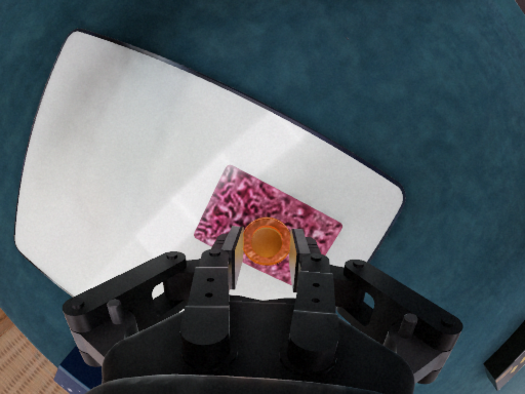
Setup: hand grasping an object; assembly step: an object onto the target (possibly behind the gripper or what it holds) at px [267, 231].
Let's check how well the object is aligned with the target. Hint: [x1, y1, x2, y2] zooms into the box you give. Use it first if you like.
[170, 104, 460, 394]
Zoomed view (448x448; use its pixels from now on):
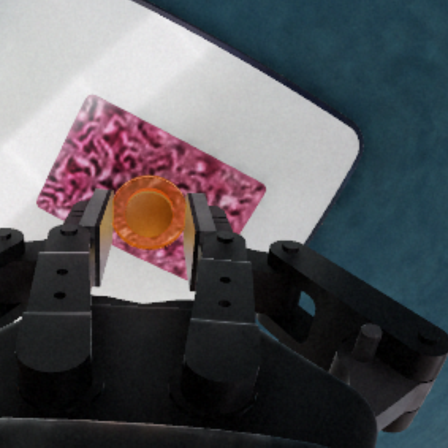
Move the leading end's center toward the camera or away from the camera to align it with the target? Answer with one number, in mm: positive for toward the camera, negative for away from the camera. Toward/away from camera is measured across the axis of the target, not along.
0
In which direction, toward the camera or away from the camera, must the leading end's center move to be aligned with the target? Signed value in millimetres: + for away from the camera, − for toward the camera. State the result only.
0
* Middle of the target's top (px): (150, 197)
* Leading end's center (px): (149, 210)
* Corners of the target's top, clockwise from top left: (88, 91), (269, 186), (204, 288), (33, 205)
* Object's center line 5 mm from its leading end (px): (148, 215)
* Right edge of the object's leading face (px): (186, 211)
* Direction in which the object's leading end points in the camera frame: [0.03, -0.17, 0.98]
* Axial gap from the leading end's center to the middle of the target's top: 17 mm
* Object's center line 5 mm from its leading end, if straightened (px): (148, 215)
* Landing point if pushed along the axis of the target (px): (149, 196)
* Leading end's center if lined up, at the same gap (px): (150, 211)
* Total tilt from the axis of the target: 1.5°
